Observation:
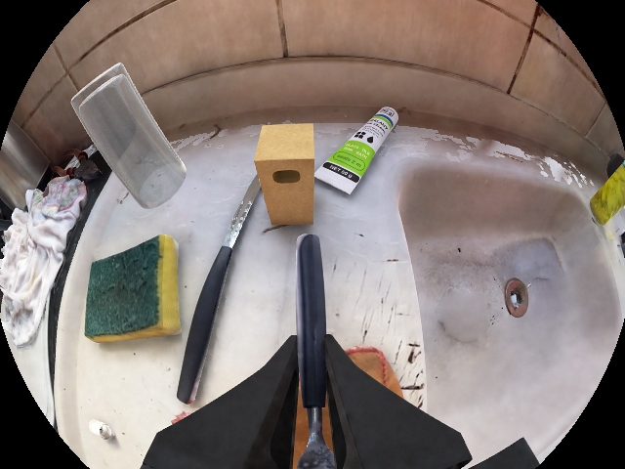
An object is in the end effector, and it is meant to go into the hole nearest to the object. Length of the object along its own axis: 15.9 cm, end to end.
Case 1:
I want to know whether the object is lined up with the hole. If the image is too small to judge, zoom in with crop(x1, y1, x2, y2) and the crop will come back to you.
crop(200, 120, 430, 350)
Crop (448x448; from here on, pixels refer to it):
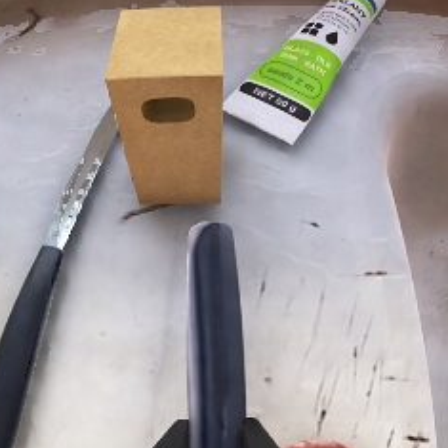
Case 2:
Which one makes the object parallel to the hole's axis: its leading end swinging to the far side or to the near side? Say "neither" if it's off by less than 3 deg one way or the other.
neither
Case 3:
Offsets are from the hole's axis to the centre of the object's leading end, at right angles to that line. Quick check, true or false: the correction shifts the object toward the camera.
True
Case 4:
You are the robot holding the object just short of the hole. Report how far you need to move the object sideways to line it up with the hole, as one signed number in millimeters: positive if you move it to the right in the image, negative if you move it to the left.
-13 mm
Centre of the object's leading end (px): (210, 224)
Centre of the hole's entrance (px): (168, 110)
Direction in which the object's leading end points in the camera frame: [-0.03, -0.87, 0.49]
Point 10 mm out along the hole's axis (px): (166, 136)
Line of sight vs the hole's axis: 47 deg
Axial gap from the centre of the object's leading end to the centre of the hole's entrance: 31 mm
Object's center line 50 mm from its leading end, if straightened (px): (213, 409)
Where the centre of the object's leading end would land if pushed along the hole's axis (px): (209, 137)
